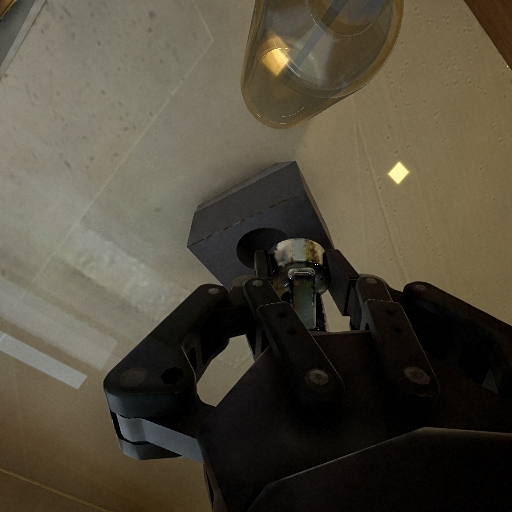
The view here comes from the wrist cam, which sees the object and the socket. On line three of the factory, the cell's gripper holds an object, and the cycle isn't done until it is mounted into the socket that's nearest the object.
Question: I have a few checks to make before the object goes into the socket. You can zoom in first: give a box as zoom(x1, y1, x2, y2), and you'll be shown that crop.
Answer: zoom(180, 160, 370, 350)
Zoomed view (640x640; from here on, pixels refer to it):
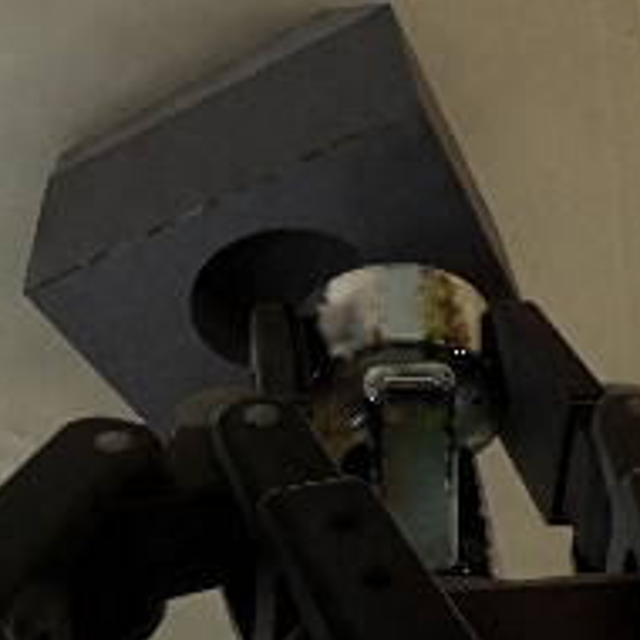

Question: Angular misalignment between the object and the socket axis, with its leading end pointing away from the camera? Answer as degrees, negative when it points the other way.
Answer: -3.8

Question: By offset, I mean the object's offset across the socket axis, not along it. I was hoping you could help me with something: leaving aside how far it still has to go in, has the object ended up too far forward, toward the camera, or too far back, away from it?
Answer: forward

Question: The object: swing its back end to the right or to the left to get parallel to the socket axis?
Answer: Right

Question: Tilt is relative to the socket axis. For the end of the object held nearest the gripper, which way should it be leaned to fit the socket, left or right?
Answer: right
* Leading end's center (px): (388, 334)
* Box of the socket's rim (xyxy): [189, 228, 380, 373]
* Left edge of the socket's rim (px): (191, 317)
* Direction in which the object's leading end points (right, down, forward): [0.01, -0.72, 0.69]
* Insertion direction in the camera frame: [-0.03, -0.67, 0.74]
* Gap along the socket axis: 15.2 mm
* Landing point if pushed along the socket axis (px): (378, 280)
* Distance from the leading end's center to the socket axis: 18.4 mm
